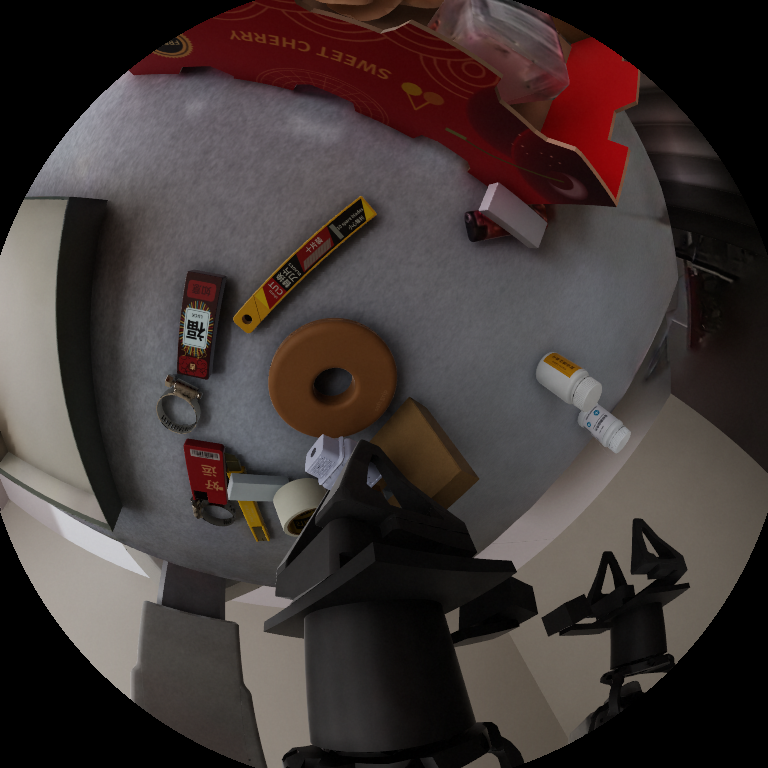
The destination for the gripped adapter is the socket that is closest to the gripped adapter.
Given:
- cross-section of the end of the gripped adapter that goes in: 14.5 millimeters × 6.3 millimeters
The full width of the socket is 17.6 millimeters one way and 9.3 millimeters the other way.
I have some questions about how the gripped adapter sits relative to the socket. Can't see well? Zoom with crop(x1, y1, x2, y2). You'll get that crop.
crop(300, 440, 420, 560)
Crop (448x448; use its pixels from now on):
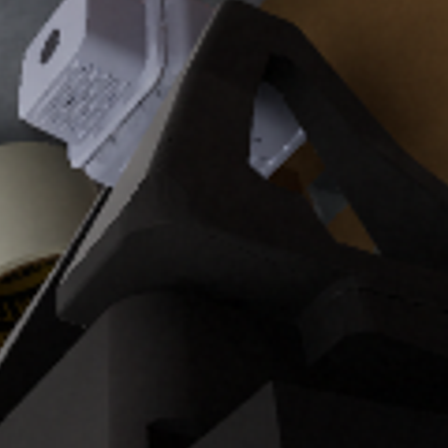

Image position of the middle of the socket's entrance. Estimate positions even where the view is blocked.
[348, 174]

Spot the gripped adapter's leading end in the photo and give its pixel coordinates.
[321, 165]

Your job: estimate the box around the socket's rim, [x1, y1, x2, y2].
[311, 126, 388, 222]

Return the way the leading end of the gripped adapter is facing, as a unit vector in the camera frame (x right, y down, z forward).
[0.78, 0.49, 0.39]

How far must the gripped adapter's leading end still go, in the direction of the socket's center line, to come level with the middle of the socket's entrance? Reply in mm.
6.4 mm

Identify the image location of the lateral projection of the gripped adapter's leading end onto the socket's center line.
[323, 165]

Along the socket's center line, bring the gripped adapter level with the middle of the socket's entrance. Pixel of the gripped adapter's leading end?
[347, 174]

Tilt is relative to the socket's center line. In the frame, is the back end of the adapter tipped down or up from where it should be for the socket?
up

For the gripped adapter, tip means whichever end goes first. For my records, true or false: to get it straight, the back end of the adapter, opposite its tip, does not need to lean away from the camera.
True

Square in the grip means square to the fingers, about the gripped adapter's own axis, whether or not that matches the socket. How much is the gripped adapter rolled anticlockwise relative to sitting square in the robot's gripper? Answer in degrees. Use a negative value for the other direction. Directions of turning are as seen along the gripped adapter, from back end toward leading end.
-1
